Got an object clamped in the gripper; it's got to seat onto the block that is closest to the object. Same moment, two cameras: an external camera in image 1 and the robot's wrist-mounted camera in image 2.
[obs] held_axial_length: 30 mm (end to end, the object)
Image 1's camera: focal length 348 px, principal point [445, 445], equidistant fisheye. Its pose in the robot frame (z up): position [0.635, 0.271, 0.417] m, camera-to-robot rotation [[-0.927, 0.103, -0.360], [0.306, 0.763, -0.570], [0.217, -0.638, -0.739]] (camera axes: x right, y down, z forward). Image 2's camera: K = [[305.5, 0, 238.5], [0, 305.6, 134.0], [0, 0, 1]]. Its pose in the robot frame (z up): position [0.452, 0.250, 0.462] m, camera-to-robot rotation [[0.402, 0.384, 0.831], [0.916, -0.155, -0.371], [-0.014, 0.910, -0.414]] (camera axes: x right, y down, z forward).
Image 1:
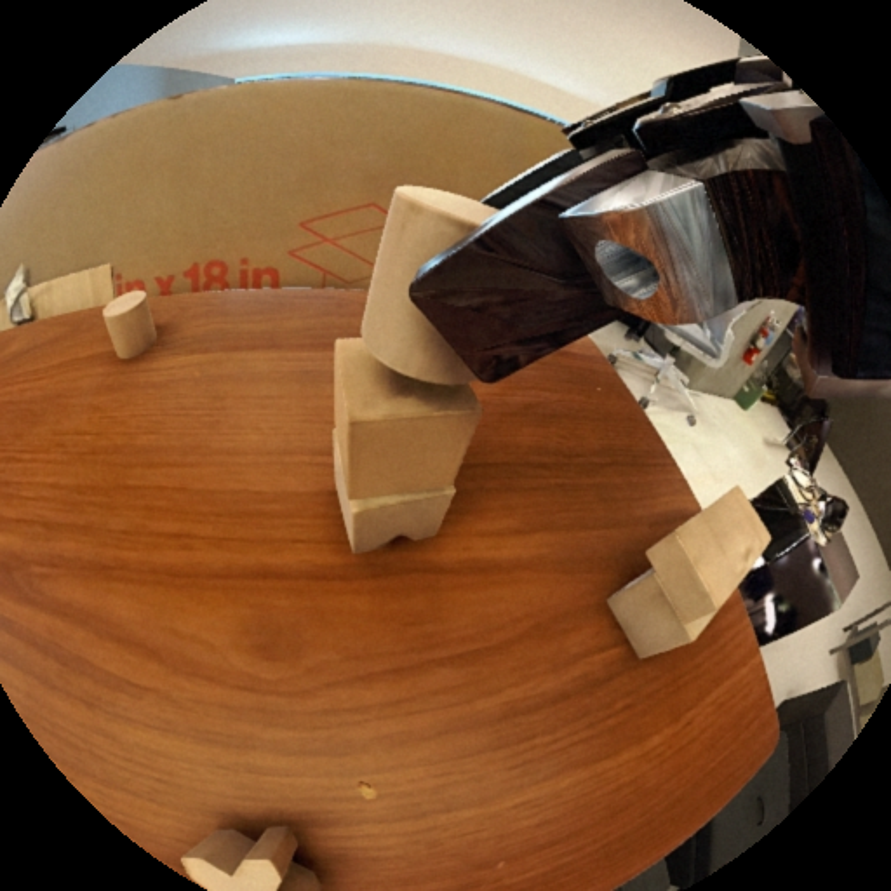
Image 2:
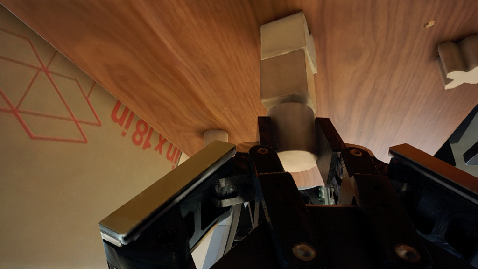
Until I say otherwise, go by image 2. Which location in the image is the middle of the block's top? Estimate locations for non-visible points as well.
[289, 107]

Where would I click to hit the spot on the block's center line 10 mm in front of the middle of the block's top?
[290, 122]

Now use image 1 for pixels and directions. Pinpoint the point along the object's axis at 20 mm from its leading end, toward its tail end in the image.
[457, 258]

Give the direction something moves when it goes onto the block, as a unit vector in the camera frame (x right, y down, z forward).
[-0.22, 0.64, 0.74]

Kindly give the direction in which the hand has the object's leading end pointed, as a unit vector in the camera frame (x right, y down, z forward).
[-0.31, 0.63, 0.71]

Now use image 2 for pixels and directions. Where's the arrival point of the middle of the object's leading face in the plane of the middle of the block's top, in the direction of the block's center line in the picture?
[289, 104]

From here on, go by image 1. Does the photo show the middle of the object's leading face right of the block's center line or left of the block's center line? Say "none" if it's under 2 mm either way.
right

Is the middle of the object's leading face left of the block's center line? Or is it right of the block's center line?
right

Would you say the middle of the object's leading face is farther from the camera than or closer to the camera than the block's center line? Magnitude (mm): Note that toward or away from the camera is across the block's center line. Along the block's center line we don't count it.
1 mm farther

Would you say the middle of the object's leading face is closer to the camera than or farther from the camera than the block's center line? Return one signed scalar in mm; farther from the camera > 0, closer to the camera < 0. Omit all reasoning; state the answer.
1

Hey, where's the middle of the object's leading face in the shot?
[427, 342]

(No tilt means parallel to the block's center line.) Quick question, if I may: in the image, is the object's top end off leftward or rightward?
It is off 5.6° rightward.

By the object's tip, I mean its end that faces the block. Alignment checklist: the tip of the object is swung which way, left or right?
left

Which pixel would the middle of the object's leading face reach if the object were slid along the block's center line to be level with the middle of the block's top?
[420, 371]

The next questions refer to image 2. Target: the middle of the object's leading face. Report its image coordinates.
[289, 116]

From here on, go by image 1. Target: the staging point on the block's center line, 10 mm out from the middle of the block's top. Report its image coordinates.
[410, 332]

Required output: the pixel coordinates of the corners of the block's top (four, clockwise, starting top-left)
[334, 337], [444, 335], [485, 410], [346, 421]

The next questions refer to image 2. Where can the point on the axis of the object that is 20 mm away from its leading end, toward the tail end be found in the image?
[291, 145]

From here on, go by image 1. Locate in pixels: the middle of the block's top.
[404, 369]
